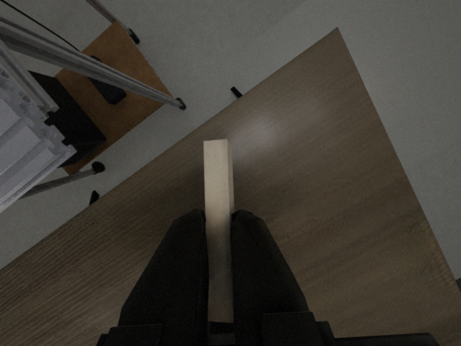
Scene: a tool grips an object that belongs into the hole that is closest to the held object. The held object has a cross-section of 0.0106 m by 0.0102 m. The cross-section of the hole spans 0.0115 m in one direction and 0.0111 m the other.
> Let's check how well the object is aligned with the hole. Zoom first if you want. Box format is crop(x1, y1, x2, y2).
crop(130, 146, 330, 346)
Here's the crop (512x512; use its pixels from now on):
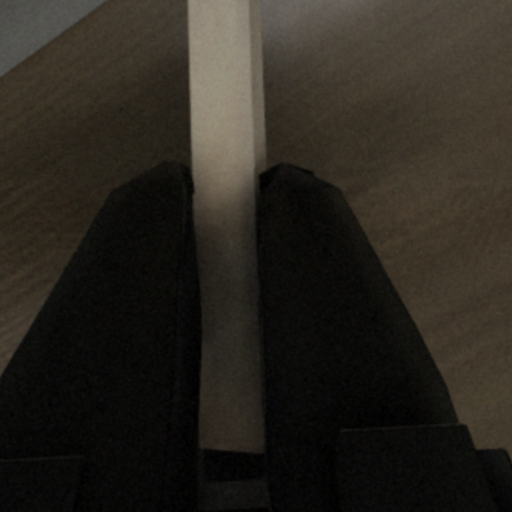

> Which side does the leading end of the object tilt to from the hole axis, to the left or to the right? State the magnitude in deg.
Left, 3°

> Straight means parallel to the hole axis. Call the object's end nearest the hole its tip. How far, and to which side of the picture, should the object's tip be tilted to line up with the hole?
3° to the right

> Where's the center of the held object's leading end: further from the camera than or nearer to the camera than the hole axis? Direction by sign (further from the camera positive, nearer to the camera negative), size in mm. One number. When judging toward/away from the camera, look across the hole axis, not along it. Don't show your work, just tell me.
-2.7

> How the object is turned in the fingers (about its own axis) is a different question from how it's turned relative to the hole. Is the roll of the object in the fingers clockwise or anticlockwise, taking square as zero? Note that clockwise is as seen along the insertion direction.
Clockwise

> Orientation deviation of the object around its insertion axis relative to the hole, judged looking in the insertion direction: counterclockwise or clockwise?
clockwise

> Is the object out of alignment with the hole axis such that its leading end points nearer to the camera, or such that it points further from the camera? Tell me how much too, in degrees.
Nearer, 19°

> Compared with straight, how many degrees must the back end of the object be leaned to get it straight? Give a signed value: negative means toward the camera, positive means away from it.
-19°

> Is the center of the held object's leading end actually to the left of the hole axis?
No

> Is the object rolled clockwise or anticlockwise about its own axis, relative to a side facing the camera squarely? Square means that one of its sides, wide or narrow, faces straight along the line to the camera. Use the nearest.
Clockwise

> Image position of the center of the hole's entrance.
(230, 443)

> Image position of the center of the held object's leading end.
(239, 428)

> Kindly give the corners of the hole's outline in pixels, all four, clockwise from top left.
(199, 411), (262, 408), (264, 479), (192, 483)

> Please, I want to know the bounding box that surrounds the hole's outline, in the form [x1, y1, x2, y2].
[192, 408, 264, 483]

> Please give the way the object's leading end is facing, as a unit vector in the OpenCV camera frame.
[0.04, 1.00, -0.09]

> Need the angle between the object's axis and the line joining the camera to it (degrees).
58°

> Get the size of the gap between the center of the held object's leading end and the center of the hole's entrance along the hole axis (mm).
6.2 mm

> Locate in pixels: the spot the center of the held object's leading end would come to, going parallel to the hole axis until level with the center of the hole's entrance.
(241, 458)
